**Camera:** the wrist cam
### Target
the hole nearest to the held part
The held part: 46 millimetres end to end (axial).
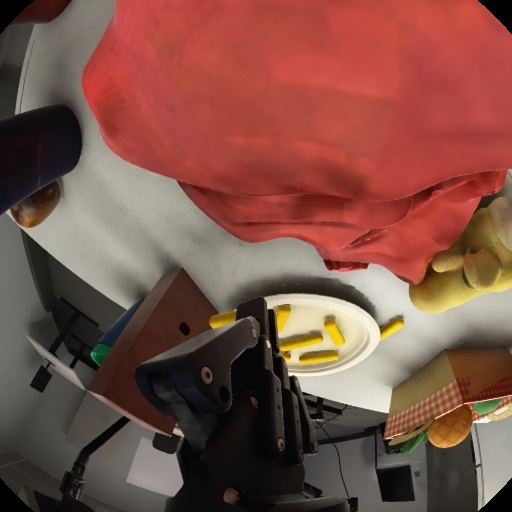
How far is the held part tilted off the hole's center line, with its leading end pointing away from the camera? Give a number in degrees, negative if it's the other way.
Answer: -2

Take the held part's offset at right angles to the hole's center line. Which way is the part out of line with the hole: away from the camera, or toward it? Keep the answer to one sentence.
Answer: It is out of line toward the camera.
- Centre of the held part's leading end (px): (212, 323)
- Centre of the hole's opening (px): (184, 328)
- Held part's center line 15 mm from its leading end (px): (227, 320)
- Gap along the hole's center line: 36.4 mm
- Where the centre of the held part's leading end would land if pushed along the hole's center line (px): (181, 328)
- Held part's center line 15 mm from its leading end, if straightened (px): (227, 320)
